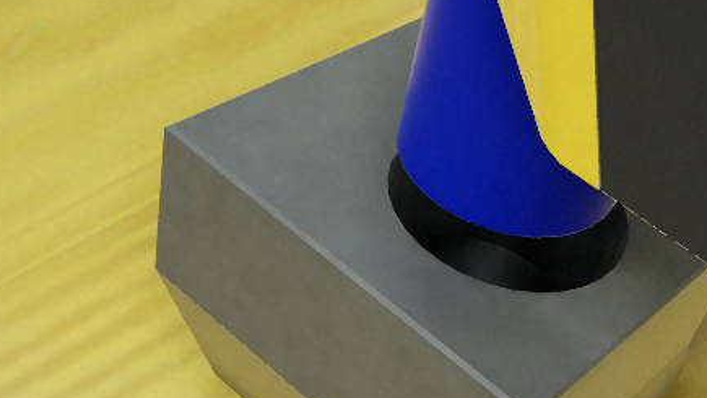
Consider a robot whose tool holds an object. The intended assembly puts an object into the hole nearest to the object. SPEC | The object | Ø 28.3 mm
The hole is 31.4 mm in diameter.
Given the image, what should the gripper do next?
Move the object 1.9 mm to the right. Then guide it straight in.
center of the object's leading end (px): [508, 162]
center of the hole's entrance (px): [510, 201]
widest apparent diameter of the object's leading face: 230 px
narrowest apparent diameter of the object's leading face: 136 px
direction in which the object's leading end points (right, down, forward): [-0.25, 0.68, 0.69]
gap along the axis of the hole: 4.9 mm
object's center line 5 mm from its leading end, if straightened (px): [519, 131]
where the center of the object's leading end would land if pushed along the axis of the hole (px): [498, 192]
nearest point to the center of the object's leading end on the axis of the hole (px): [521, 172]
